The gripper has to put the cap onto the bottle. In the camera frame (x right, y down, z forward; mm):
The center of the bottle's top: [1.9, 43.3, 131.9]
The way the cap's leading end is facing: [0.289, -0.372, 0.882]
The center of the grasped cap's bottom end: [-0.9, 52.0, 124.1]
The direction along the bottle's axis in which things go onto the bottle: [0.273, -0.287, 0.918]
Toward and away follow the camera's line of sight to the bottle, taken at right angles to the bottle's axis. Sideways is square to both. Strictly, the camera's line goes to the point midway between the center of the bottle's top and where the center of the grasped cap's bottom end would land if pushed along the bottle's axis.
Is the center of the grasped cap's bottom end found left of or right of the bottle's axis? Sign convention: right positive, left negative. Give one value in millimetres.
2
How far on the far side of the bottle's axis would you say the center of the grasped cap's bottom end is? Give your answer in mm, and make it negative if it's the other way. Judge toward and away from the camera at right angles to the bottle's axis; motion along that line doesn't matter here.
6
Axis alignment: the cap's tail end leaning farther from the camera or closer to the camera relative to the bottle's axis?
farther
